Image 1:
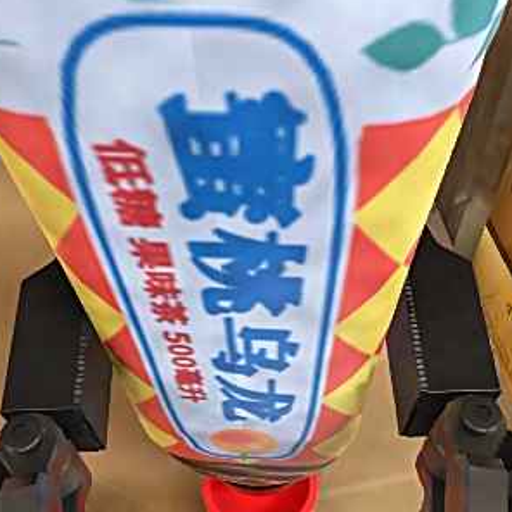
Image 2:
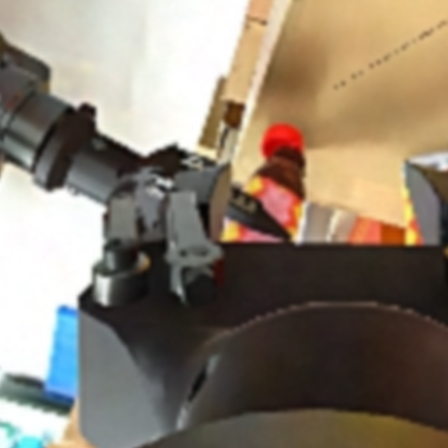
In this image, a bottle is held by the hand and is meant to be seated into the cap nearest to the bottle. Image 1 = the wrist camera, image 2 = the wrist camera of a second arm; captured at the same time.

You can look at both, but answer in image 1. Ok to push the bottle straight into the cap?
No. Swing the bottle's tail end 10° farther from the camera, pivoting on its leading end. Shift the bottle 8.6 mm closer to the camera. Then guide it straight in.
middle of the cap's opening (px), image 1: (260, 482)
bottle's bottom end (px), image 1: (259, 447)
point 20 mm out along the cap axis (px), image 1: (258, 453)
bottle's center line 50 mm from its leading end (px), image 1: (255, 386)
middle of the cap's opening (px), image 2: (281, 150)
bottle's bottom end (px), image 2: (288, 160)
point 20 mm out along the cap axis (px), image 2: (278, 165)
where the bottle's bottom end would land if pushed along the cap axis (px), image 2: (289, 154)
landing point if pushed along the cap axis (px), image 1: (260, 460)

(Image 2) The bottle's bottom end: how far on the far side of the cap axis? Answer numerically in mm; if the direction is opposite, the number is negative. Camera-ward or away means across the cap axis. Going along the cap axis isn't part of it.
2.4

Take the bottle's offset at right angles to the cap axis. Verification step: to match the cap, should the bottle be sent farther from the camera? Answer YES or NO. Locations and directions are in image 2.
NO

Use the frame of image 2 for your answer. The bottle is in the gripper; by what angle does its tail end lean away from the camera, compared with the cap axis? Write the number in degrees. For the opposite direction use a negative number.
-3
